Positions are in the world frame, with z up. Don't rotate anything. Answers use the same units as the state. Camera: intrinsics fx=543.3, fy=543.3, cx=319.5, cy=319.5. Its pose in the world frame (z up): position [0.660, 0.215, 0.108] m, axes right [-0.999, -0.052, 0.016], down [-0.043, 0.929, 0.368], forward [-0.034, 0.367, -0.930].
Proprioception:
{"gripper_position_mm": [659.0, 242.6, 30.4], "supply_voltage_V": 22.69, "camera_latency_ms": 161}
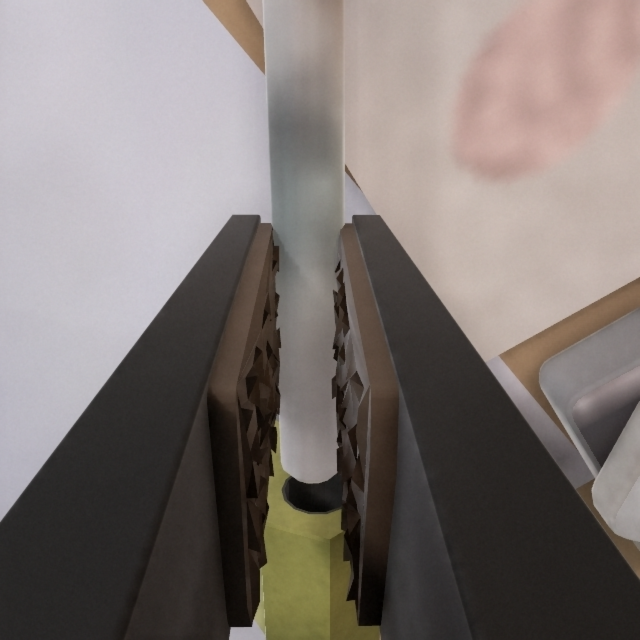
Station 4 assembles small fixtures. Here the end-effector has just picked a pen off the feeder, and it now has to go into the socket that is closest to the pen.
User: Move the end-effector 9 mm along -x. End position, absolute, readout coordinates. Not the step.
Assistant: [650.0, 242.6, 30.4]

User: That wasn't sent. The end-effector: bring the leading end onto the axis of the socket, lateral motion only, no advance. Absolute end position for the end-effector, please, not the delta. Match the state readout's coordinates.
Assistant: [658.2, 242.6, 30.3]
